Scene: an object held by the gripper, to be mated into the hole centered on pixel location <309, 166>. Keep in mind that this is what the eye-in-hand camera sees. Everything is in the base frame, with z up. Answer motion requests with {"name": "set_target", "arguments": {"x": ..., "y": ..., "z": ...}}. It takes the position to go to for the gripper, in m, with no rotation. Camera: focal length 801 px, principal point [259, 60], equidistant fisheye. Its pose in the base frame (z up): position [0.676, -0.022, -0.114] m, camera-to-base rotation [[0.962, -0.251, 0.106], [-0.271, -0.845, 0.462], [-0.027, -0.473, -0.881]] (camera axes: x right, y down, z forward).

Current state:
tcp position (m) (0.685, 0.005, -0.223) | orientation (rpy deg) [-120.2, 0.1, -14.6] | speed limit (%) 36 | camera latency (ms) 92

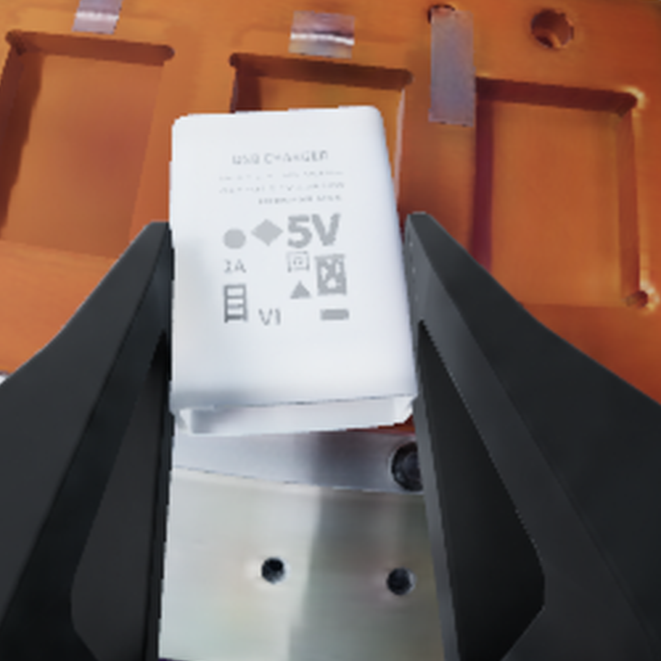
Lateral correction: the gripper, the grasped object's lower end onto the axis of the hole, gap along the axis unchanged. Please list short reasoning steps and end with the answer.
Now at (0.685, 0.005, -0.223)
Move by (0.013, 0.026, 0.000)
x: 0.685 + 0.013 = 0.698
y: 0.005 + 0.026 = 0.031
z: -0.223 + 0.000 = -0.223
Final answer: {"name": "set_target", "arguments": {"x": 0.698, "y": 0.031, "z": -0.223}}
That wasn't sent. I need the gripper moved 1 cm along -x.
{"name": "set_target", "arguments": {"x": 0.675, "y": 0.005, "z": -0.223}}
